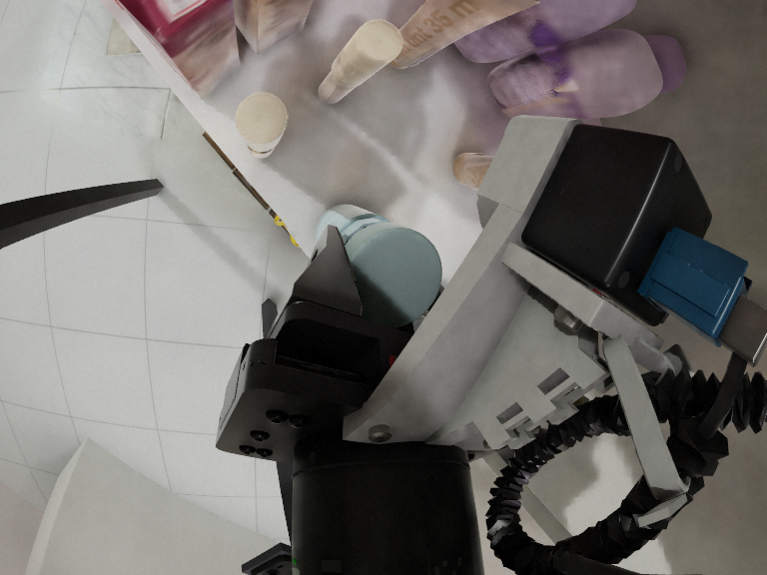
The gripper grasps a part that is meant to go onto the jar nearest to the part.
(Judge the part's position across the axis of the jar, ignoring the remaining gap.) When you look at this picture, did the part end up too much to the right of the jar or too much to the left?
left
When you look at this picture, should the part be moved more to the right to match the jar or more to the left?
right
